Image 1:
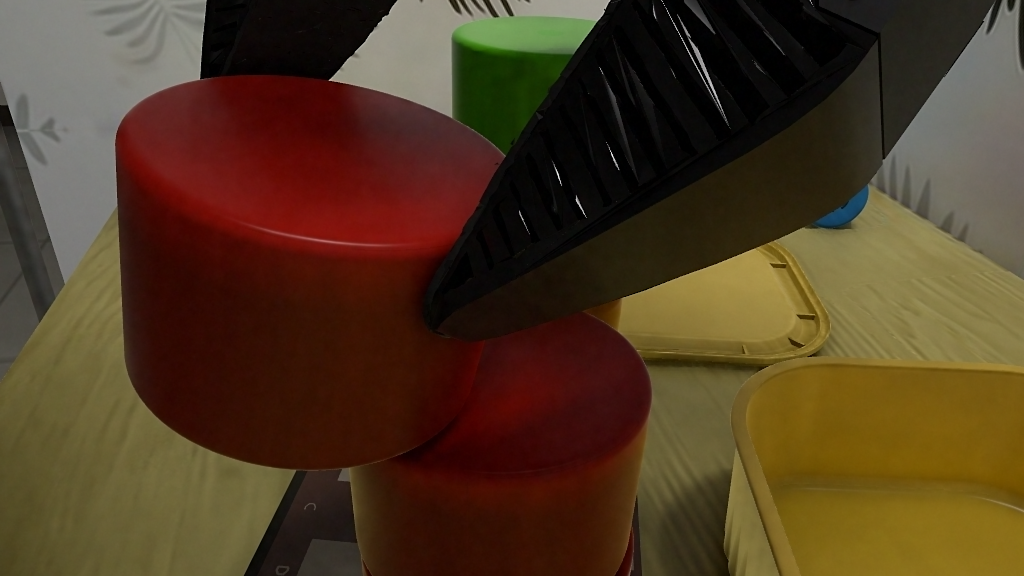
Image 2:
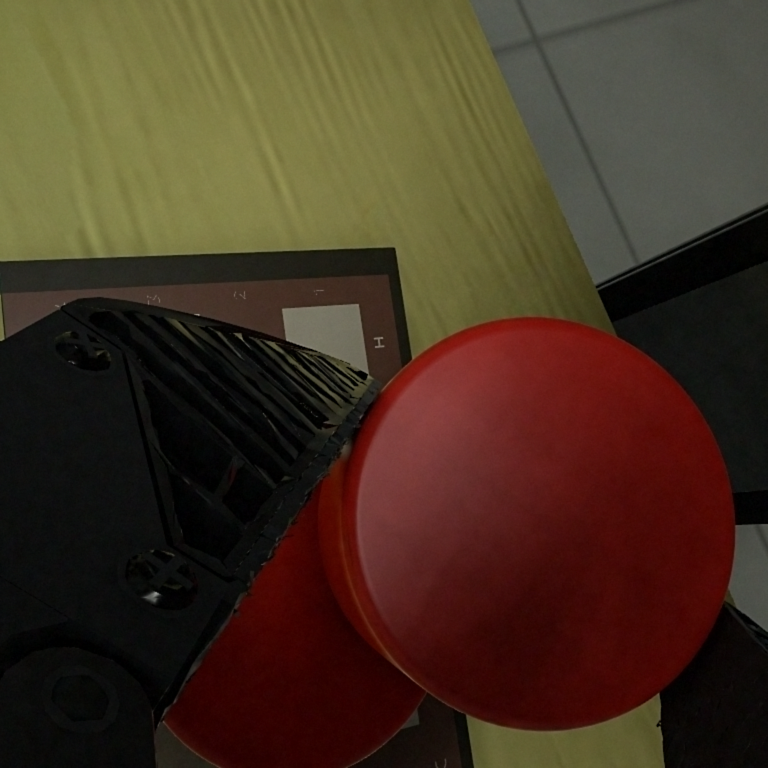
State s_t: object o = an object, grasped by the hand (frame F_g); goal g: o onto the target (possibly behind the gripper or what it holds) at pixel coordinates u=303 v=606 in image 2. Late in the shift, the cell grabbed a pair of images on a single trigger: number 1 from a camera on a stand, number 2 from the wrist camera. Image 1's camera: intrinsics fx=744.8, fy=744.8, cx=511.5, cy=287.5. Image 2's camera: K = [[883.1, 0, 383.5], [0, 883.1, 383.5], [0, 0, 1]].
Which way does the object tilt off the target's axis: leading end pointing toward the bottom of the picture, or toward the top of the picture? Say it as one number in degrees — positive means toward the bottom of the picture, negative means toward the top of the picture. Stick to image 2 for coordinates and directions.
-1
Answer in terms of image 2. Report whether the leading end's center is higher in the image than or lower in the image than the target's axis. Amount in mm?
Higher, 14.6 mm
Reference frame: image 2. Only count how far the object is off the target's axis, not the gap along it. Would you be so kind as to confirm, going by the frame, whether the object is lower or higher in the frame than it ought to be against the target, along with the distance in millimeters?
Higher, 14.6 mm
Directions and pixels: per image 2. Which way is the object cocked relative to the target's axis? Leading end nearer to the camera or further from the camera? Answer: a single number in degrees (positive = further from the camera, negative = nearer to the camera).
12
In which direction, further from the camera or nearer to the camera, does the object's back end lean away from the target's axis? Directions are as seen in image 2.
Nearer
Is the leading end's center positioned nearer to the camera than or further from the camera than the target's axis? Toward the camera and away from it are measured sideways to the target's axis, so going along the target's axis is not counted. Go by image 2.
Further
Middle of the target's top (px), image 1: (498, 366)
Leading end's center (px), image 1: (310, 350)
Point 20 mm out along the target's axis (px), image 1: (501, 266)
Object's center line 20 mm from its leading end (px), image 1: (323, 246)
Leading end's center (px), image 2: (474, 521)
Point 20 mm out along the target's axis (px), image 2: (343, 613)
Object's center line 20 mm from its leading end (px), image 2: (510, 518)
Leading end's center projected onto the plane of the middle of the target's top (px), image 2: (457, 522)
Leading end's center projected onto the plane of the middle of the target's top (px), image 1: (314, 383)
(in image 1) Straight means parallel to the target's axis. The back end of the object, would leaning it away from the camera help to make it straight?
Yes
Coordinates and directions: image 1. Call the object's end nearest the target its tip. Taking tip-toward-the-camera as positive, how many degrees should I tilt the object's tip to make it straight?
4 degrees
